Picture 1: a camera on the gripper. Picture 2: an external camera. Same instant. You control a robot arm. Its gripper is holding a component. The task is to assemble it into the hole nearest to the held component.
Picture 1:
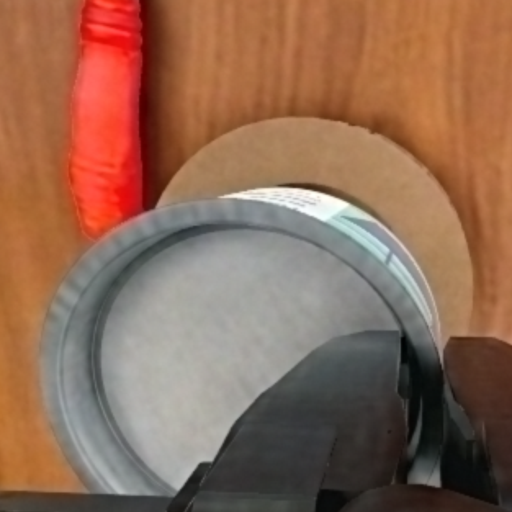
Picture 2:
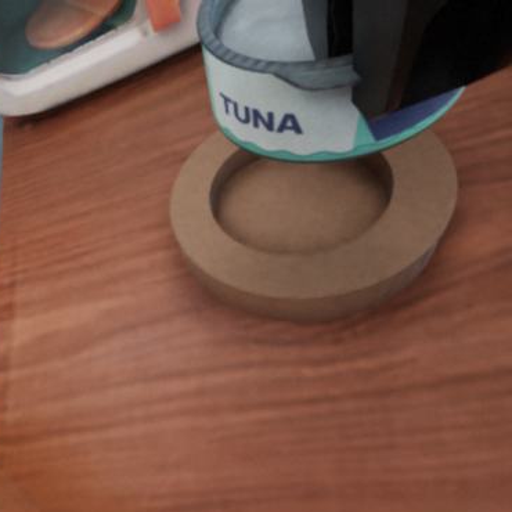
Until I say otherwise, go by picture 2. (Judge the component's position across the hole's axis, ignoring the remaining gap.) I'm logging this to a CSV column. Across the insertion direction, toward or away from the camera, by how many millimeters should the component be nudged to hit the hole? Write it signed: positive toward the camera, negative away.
-7.0
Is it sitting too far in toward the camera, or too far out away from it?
Too far in toward the camera
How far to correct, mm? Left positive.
8.8 mm
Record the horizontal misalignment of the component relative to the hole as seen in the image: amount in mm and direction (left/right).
8.8 mm right
